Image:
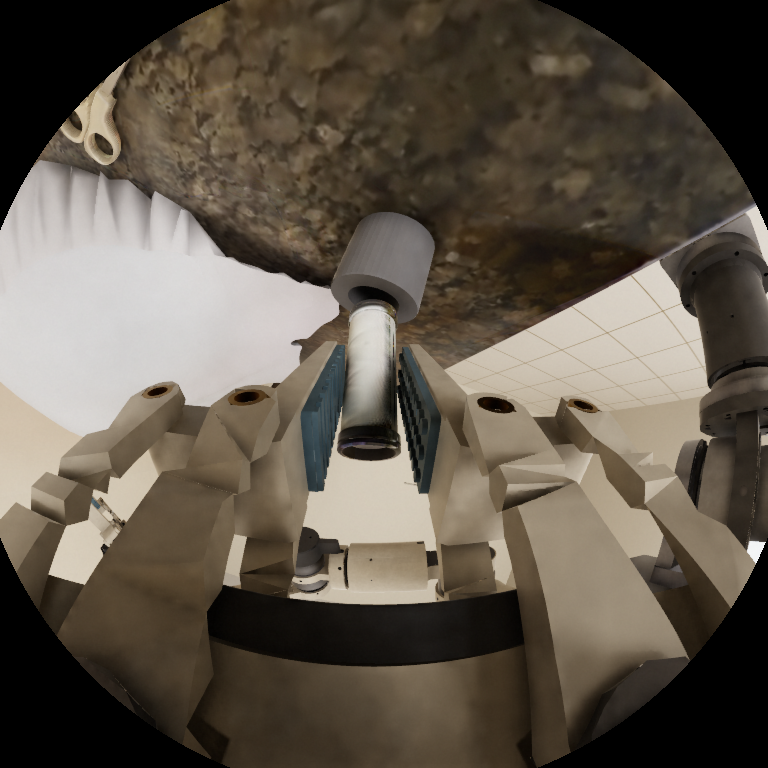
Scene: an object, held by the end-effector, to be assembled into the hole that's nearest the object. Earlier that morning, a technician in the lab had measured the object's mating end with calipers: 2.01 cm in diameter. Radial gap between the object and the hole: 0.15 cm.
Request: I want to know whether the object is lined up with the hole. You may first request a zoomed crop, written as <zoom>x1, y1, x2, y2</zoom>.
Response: <zoom>240, 240, 510, 510</zoom>
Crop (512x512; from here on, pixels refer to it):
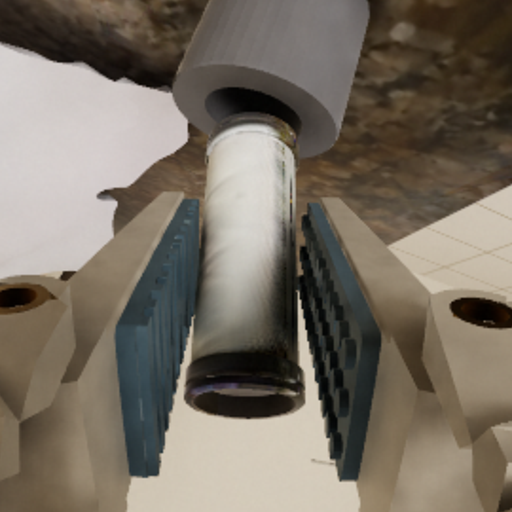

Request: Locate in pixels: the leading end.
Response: [252, 144]

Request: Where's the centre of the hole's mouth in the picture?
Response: [252, 116]

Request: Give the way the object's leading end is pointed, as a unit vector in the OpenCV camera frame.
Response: [0.00, -0.86, 0.52]

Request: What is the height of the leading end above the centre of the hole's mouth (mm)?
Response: 7.1 mm

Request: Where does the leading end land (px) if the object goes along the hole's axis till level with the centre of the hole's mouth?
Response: [261, 117]

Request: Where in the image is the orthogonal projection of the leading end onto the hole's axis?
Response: [244, 143]

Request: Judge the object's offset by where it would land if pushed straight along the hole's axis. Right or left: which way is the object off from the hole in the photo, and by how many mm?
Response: Right, 2.0 mm

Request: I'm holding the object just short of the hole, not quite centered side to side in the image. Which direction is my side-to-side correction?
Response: Leftward.

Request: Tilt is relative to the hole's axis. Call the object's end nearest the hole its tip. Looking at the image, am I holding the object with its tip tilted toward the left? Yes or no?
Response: Yes

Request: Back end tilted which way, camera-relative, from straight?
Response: Toward the camera.

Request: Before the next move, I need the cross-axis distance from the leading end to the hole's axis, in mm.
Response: 2.1 mm
